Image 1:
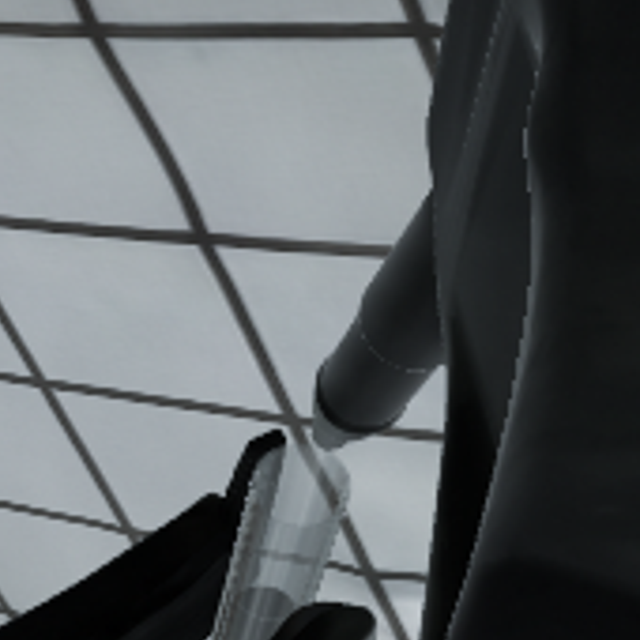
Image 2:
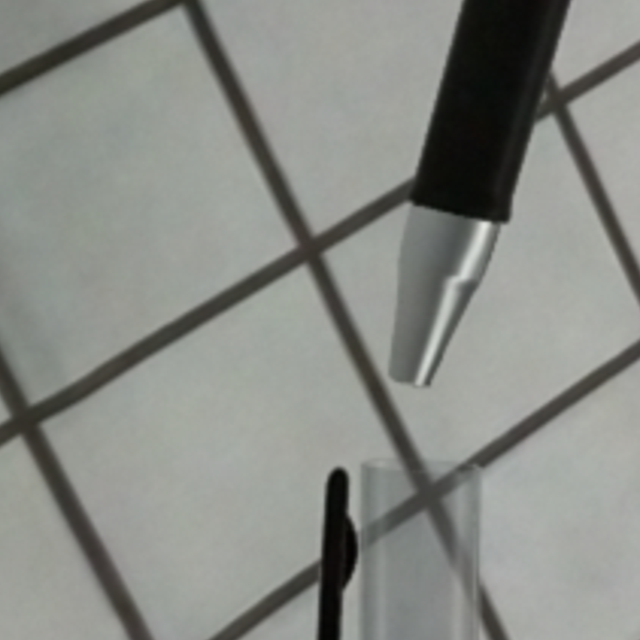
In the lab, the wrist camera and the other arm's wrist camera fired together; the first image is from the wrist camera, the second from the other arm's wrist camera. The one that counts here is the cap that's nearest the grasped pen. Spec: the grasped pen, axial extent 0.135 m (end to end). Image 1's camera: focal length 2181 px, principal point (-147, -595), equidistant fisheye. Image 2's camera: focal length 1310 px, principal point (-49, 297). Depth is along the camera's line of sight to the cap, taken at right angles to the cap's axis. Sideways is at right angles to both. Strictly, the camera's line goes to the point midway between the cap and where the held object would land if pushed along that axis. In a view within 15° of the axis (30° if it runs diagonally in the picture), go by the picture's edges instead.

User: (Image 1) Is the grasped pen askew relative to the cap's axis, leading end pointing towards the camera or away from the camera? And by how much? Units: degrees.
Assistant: Away, 14°

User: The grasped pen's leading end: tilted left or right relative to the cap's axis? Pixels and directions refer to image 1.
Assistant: Left

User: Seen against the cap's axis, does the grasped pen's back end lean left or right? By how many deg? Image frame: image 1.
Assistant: Right, 6°

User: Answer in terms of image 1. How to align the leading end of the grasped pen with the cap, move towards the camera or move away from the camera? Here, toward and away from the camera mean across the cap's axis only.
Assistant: Towards

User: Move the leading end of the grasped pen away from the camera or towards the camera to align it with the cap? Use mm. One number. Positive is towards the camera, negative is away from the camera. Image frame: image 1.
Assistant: 2.4
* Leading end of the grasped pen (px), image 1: (328, 433)
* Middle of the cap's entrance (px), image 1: (301, 484)
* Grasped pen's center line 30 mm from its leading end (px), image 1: (396, 341)
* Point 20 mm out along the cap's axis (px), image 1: (330, 381)
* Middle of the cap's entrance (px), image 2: (419, 465)
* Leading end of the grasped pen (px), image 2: (407, 383)
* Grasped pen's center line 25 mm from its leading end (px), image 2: (487, 100)
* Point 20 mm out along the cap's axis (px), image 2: (421, 230)
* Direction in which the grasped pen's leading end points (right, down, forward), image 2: [-0.22, 0.96, 0.15]
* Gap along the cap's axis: 6.8 mm
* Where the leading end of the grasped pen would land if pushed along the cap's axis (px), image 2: (406, 461)
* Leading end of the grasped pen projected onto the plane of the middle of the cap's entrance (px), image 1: (318, 467)
